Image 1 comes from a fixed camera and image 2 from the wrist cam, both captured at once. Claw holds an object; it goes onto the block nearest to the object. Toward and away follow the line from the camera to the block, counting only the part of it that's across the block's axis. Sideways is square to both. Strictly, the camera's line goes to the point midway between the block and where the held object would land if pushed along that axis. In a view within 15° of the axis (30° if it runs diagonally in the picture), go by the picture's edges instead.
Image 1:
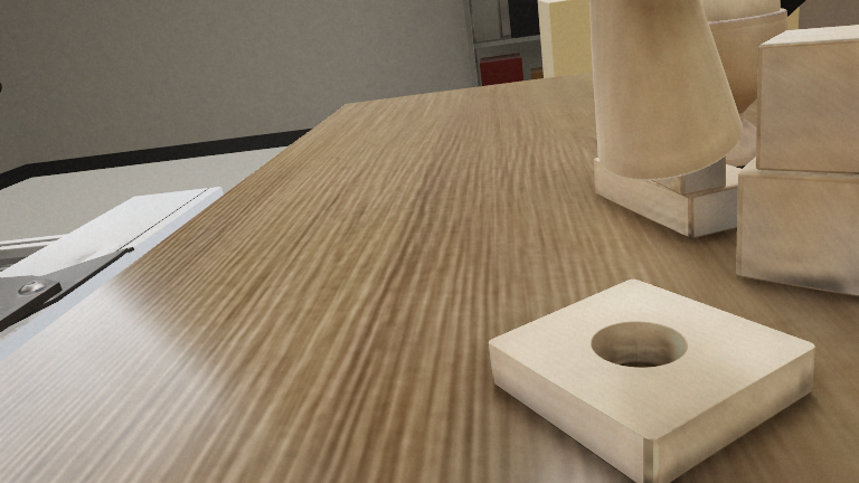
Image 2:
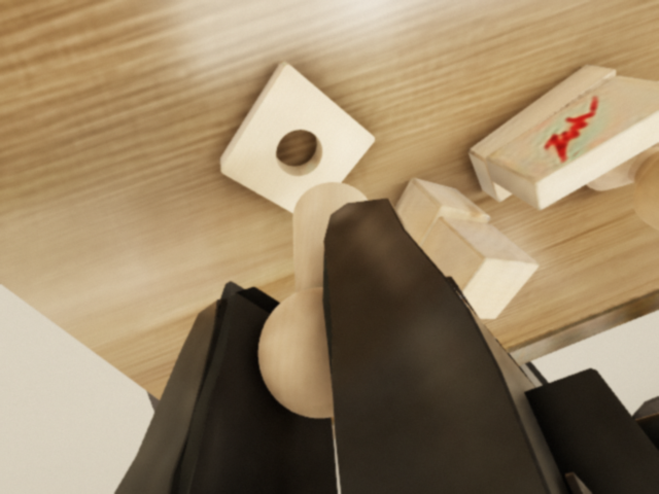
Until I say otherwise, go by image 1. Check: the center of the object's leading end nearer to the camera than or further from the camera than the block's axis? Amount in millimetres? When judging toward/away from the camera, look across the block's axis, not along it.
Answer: Further, 2 mm
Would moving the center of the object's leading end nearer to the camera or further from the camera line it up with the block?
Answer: Nearer
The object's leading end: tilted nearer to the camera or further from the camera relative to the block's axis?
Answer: Further
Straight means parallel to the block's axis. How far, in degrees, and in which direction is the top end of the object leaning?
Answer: 8° to the left
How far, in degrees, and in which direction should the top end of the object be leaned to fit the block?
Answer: 8° to the right
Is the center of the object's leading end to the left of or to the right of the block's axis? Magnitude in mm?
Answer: Right, 6 mm
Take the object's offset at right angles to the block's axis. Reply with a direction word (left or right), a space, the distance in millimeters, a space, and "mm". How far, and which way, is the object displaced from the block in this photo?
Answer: right 6 mm
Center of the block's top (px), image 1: [640, 342]
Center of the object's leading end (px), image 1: [667, 141]
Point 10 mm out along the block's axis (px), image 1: [638, 297]
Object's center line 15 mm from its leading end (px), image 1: [653, 64]
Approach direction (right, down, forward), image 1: [0.14, 0.93, 0.34]
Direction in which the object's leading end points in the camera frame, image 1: [0.35, 0.77, 0.53]
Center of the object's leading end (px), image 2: [333, 220]
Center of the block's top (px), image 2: [299, 155]
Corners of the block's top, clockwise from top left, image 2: [287, 62], [377, 138], [309, 222], [217, 172]
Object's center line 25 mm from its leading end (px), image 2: [328, 266]
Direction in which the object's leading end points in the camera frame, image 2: [0.05, -0.50, 0.87]
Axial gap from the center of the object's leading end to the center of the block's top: 40 mm
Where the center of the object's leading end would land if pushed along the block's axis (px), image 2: [307, 168]
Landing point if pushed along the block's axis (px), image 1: [671, 337]
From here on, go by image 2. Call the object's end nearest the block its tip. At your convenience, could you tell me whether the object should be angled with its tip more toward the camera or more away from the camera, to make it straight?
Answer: Toward
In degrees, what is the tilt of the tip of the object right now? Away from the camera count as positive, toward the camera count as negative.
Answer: +14°
